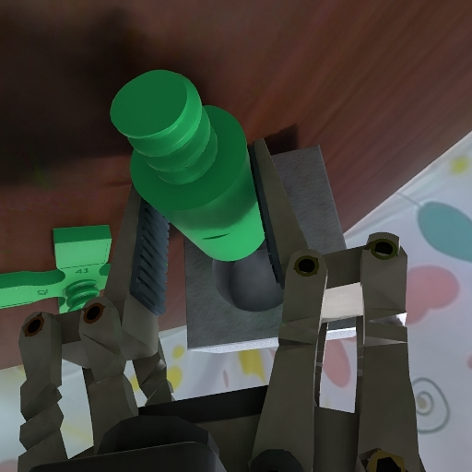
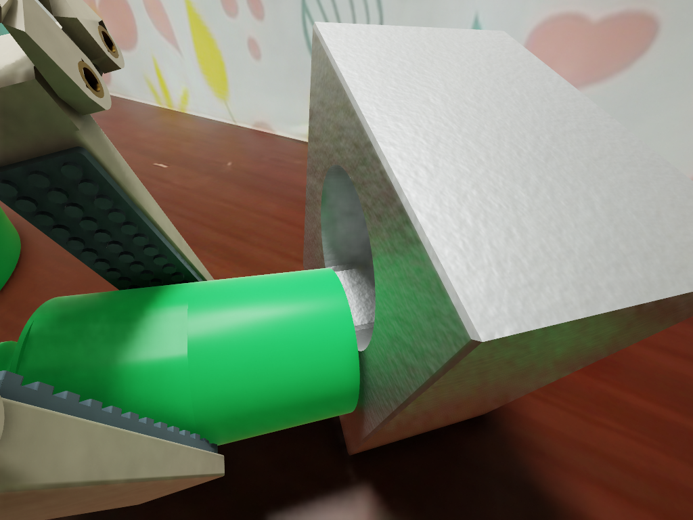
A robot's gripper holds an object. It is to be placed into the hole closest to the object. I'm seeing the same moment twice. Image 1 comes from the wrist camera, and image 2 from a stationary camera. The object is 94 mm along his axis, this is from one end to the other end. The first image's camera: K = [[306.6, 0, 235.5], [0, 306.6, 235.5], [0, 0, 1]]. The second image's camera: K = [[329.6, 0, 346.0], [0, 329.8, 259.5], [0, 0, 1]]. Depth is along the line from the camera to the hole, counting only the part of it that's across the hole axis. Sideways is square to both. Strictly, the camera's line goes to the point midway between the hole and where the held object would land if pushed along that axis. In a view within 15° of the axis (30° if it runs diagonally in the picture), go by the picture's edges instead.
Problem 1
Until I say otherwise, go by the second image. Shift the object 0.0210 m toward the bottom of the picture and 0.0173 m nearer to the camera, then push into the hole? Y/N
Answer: No. That move goes the wrong way. Swing the object's tail end 2° toward the bottom of the picture and 3° further from the camera, pivoting on its leading end. Shift the object 0.0210 m toward the top of the picture and 0.0173 m nearer to the camera. Then slide it straight in.
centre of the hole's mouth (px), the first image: (255, 264)
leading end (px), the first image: (230, 223)
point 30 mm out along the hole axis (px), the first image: (244, 244)
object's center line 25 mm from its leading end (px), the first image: (218, 204)
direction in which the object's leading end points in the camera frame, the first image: [0.21, 0.32, 0.92]
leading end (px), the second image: (335, 337)
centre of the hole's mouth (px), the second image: (341, 258)
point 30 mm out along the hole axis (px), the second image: (219, 276)
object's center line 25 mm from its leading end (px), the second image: (248, 352)
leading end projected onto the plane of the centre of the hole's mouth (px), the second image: (341, 336)
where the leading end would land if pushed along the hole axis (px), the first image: (230, 225)
